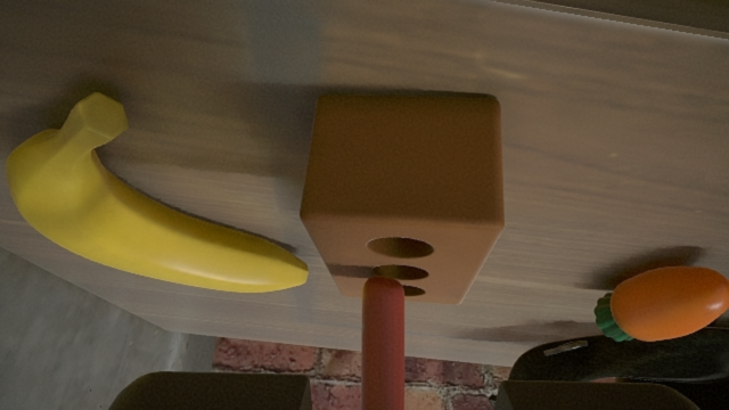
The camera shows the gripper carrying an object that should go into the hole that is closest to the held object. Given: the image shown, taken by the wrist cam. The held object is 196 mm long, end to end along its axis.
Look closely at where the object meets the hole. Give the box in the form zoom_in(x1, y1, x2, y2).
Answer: zoom_in(290, 190, 500, 400)
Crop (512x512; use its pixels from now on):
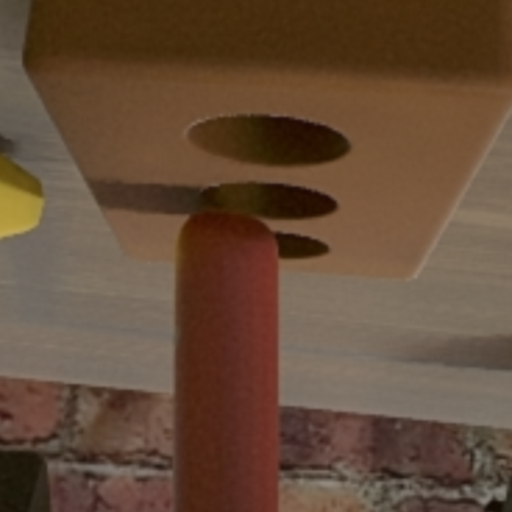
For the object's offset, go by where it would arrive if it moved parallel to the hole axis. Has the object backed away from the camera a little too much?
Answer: Yes
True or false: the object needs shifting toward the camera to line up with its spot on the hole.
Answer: True
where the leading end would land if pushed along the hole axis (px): (227, 203)
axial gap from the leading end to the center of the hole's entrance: 2 mm
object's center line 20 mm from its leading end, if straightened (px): (216, 353)
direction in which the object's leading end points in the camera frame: [0.10, -0.90, 0.43]
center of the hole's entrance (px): (267, 201)
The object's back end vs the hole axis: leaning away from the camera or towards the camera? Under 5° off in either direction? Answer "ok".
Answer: ok
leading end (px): (226, 214)
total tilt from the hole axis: 2°
